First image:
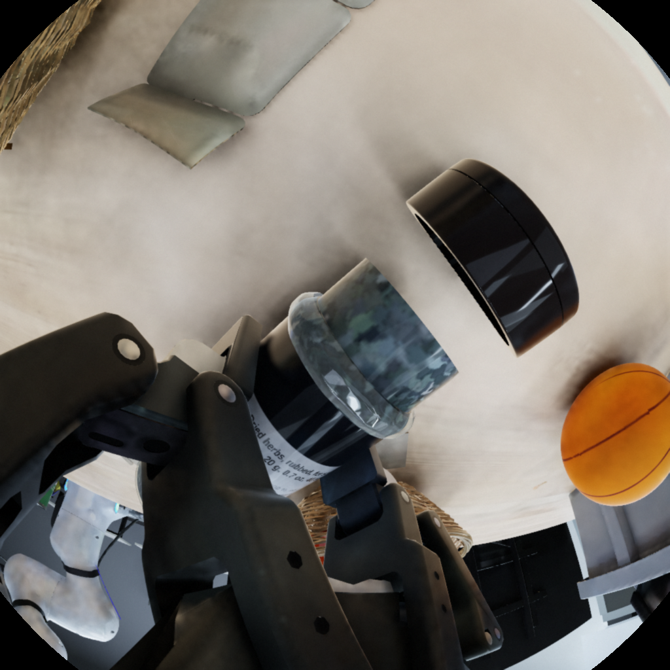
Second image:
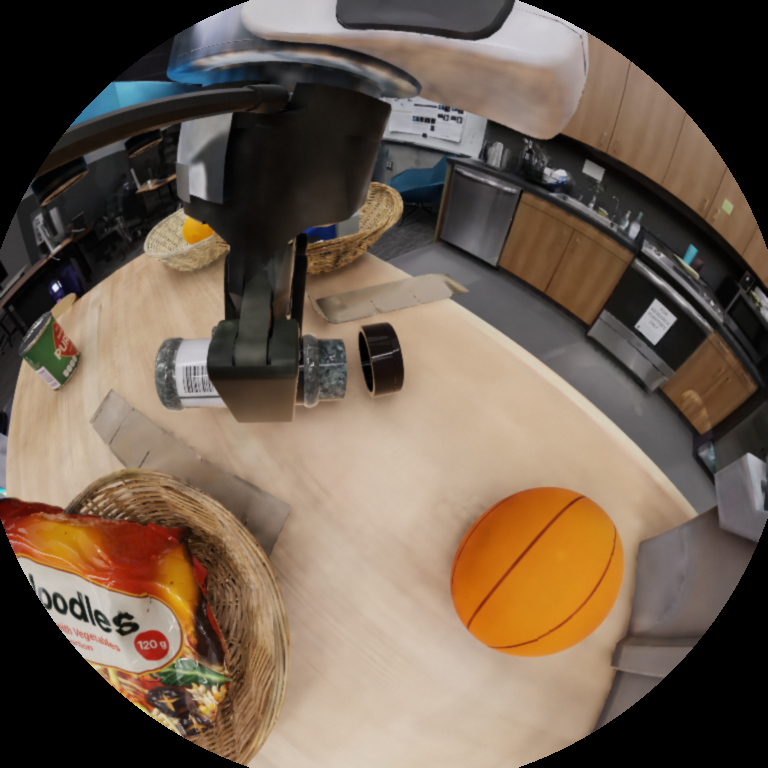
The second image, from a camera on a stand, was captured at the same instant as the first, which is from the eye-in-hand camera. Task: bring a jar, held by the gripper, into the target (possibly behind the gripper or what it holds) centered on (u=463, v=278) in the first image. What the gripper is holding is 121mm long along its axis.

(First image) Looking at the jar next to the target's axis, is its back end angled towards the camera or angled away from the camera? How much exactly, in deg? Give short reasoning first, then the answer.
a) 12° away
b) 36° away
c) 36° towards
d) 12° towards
If it were straight, the jar would be seen about 100° from end-on
It's seen about 88° from end-on
Its back end leans 100 - 88 = 12° towards the camera, so its leading end points away from the camera
Answer: d
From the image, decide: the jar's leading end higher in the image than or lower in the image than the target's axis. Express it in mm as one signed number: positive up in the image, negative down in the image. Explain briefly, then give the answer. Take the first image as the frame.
Leading end at [413, 315], target at [463, 278]
Gap along the axis ≈ 17.5 mm
Pushed straight in, it lands at [463, 278]
Its miss has a component of 0.3 px down in the image
Scale that way ≈ 3.76 px/mm
Offset = 0.3 / 3.76 = 0.1 mm
Answer: -0.1
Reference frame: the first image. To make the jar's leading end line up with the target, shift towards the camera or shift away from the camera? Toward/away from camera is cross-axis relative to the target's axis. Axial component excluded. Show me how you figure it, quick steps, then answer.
The first image: leading end at [413, 315], target at [463, 278]
The second image: leading end at [340, 369], target at [365, 362]
Let g be the gap along the axis, d the offset away from the first image's camera, and s the offset downward in the first image
s ≈ 0.1 mm
In the first image it looks 17.5 mm out along the axis: 1.0 g + 0.05 d = 17.5
In the second image it looks 1.8 mm across the axis (down is positive): 0.96 d + 0.28 s = 1.8
Solving: g = 17.4 mm, d = 1.8 mm
Answer: Towards
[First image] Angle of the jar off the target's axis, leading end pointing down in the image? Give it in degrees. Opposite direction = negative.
-4
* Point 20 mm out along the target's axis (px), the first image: [405, 320]
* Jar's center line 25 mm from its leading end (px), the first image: [345, 369]
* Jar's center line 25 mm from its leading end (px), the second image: [303, 370]
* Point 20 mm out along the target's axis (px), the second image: [336, 367]
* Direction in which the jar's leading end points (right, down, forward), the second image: [0.94, -0.03, 0.33]
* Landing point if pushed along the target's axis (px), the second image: [365, 364]
